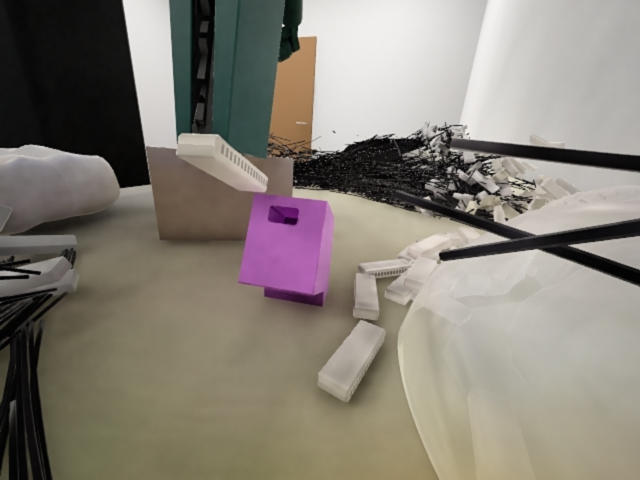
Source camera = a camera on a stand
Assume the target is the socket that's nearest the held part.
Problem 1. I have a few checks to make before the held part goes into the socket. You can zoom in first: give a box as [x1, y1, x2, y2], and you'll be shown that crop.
[170, 120, 320, 270]
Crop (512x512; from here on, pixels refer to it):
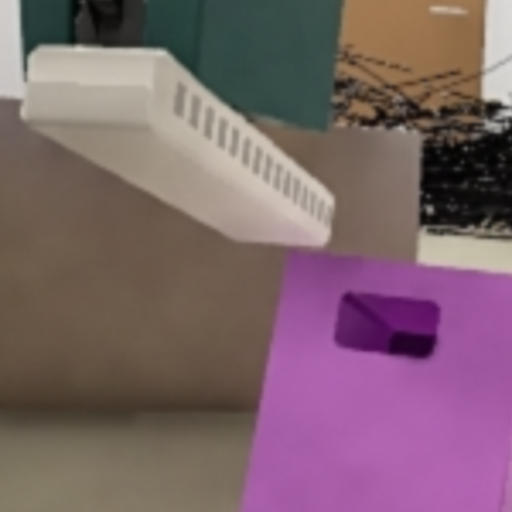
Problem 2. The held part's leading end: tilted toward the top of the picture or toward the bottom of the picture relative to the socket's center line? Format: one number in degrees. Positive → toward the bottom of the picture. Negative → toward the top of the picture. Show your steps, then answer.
Leading end at (284, 217)
30 mm back along its center line: (110, 97)
If it were straight, that would be at (112, 66)
The difference has a component of 30.8 px toward the bottom of the picture
At about 13.91 px/mm, that's 30.8 / 13.91 = 2.2 mm
Its tail end leans asin(2.2 / 30) = 4° that way, so its leading end points toward the top of the picture
=> -4
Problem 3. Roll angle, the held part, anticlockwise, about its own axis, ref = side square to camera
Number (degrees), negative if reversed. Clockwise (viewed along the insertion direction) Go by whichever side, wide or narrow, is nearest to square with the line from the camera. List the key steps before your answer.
Across its leading end, its midline runs from (281, 245) to (288, 190)
Square to the camera, that would run from (269, 241) to (300, 194)
So it's rolled about 29° anticlockwise
=> 29
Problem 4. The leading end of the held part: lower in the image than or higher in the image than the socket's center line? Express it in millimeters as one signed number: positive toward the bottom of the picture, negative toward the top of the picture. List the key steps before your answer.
Leading end at (284, 217), socket at (386, 324)
Gap along the axis ≈ 7.7 mm
Pushed straight in, it lands at (312, 242)
Its miss has a component of 85.6 px toward the top of the picture
Scale that way ≈ 9.08 px/mm
Offset = 85.6 / 9.08 = 9.4 mm
=> -9.4
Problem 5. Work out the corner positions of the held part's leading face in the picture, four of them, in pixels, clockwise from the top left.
(239, 187), (338, 193), (331, 249), (232, 241)
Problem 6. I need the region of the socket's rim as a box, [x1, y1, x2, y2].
[331, 290, 442, 359]
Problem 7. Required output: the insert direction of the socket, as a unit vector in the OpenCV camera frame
[0.15, 0.14, 0.98]
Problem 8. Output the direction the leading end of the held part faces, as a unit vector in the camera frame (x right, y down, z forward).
[0.15, 0.06, 0.99]
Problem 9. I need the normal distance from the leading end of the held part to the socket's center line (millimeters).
12.7 mm
